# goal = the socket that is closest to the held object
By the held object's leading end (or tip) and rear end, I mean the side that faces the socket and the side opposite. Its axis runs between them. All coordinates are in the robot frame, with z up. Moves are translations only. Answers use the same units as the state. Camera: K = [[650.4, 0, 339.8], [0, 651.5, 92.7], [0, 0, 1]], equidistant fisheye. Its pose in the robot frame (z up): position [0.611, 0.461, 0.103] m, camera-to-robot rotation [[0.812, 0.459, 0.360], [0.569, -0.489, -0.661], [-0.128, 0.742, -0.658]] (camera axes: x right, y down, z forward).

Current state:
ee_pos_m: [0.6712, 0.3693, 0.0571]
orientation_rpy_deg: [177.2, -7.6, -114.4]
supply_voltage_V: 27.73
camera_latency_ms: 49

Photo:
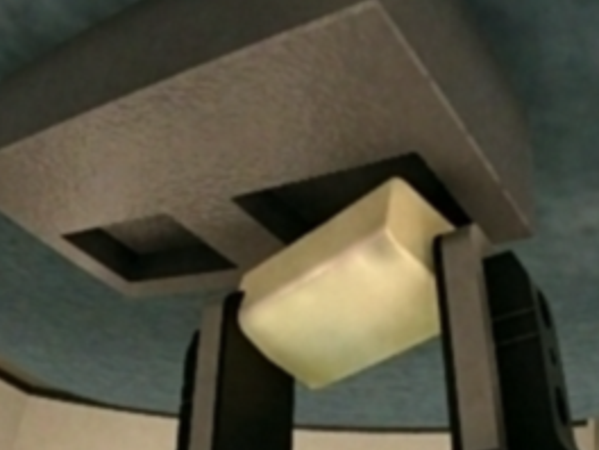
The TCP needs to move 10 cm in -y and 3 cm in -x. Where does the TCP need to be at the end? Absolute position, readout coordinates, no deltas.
[0.6412, 0.2693, 0.0571]
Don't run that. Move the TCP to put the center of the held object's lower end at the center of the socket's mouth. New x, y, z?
[0.6692, 0.3672, 0.0458]
